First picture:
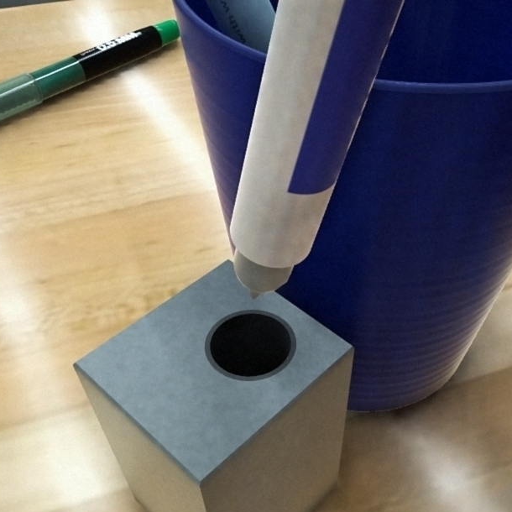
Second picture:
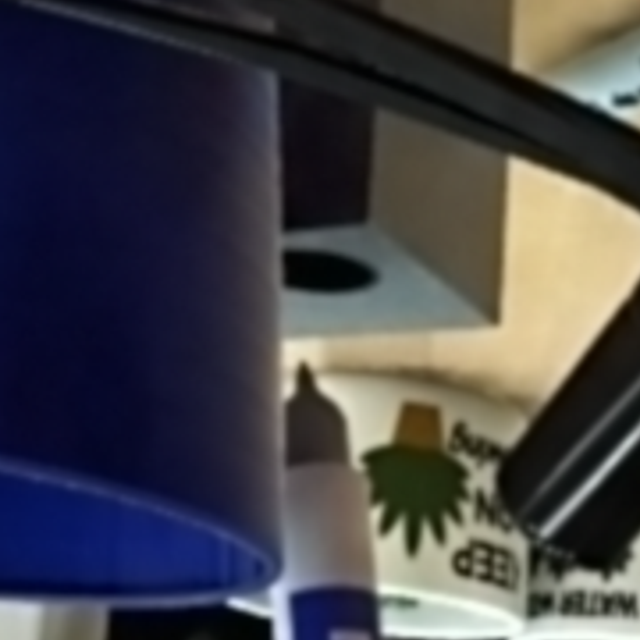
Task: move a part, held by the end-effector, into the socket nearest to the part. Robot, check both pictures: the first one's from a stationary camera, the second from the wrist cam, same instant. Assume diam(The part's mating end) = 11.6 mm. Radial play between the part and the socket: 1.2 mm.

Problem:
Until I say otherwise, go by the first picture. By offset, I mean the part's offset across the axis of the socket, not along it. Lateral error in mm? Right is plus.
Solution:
1 mm

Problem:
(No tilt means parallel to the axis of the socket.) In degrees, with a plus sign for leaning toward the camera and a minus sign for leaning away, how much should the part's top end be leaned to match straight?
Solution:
-7.9°

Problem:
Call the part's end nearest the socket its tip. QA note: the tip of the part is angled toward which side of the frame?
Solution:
Left
